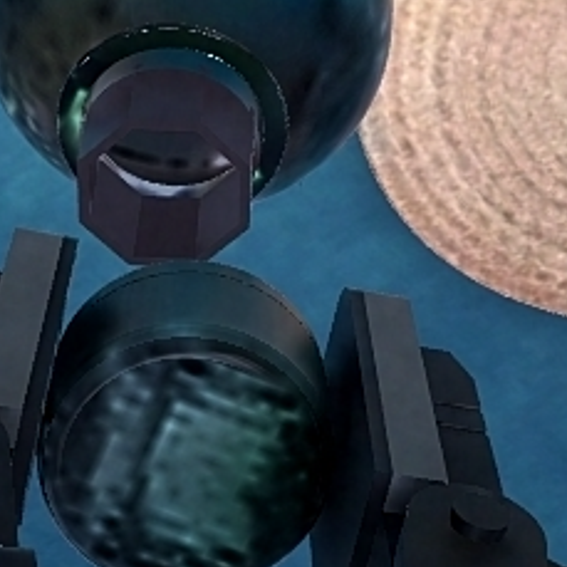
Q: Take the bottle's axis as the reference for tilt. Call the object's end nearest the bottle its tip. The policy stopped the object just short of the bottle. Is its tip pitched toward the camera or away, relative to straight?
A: Its tip is pitched away from the camera.
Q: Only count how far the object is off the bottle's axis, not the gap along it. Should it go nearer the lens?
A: No
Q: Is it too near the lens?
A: Yes
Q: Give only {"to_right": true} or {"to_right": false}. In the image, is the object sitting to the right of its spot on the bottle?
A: {"to_right": true}
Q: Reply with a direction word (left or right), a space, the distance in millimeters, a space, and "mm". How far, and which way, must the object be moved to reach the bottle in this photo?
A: left 5.1 mm
